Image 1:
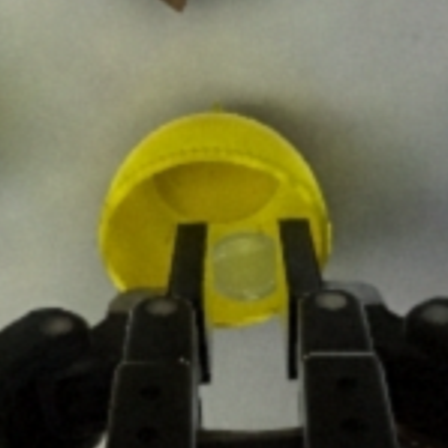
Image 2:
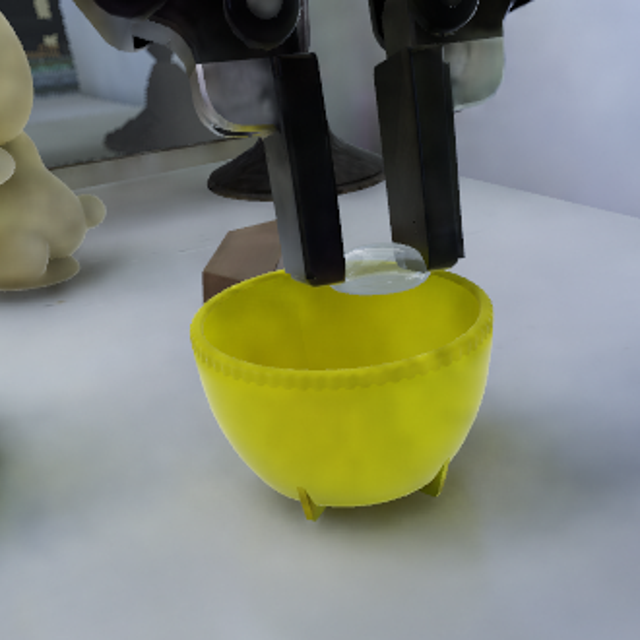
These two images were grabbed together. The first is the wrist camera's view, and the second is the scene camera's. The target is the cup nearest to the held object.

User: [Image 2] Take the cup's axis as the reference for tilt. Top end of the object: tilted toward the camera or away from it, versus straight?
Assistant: Away
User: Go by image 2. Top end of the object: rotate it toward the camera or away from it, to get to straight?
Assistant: Toward
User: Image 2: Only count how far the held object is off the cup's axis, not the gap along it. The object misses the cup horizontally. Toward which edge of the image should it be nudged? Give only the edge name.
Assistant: left
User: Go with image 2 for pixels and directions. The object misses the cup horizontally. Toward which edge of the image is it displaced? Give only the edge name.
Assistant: right
